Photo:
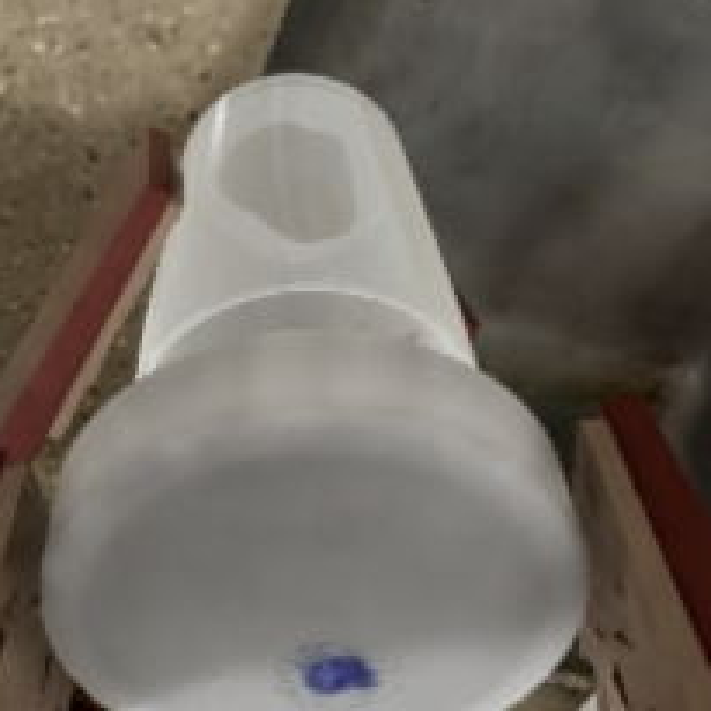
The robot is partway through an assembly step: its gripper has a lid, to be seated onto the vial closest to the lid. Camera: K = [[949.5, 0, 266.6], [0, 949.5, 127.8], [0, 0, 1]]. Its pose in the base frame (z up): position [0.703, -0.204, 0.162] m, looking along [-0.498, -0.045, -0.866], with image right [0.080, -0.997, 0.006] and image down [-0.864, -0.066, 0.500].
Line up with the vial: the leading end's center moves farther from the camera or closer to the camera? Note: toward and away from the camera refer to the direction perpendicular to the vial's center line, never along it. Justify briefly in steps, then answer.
Leading end at [309, 520], vial at [308, 425]
Gap along the axis ≈ 21.3 mm
Pushed straight on, it lands at [300, 348]
Its miss has a component of 77.1 px closer to the camera
Scale that way ≈ 6.69 px/mm
Offset = 77.1 / 6.69 = 11.5 mm
Answer: farther

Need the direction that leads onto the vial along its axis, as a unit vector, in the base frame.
[0.00, 0.00, -1.00]

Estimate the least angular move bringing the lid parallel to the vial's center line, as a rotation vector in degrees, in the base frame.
[0, -1, 0]

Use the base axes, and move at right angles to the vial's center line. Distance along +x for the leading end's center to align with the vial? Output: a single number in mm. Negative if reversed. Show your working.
Move right ≈ 0.4 mm, along [0.14, -0.99, 0.00]
Move farther from the camera ≈ 11.5 mm, along [-0.99, -0.14, 0.00]
x: 0.4 × 0.14 + 11.5 × -0.99 = -11.3 mm
Answer: -11.3

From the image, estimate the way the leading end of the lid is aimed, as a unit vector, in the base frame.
[-0.02, 0.00, -1.00]

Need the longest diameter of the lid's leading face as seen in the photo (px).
507 px

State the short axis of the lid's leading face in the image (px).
344 px

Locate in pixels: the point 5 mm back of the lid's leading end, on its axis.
[312, 572]

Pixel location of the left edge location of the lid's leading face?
[58, 533]

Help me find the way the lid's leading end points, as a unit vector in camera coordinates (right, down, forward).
[-0.01, -0.48, 0.88]

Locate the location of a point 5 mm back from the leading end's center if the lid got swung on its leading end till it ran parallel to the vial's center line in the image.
[311, 573]
